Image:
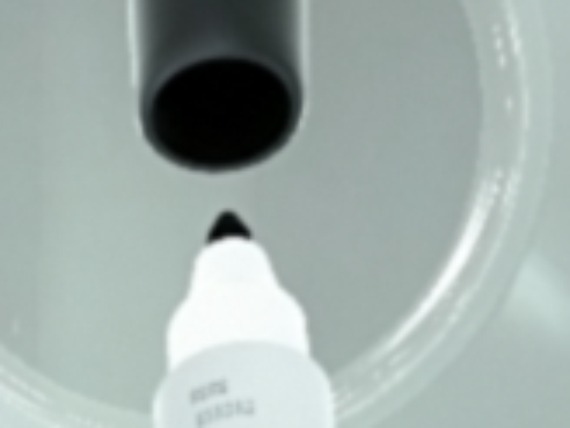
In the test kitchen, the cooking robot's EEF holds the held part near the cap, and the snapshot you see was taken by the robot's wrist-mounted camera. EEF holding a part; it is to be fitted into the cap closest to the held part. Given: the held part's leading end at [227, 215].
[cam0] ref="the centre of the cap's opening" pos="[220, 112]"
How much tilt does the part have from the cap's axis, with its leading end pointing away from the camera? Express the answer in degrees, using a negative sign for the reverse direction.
2.4
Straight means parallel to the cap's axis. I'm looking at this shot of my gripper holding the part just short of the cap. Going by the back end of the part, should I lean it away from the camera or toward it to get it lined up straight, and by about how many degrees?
Away from the camera, 2.4°
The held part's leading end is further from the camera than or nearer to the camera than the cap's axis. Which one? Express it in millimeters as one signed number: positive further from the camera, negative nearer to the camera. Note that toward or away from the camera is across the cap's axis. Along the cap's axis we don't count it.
4.1
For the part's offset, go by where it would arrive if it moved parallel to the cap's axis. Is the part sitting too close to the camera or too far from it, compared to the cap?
Too far
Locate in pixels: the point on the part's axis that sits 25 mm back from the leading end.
[242, 409]
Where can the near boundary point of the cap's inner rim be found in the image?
[219, 57]
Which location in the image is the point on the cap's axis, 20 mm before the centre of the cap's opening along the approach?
[226, 267]
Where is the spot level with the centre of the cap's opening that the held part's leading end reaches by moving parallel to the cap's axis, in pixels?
[224, 145]
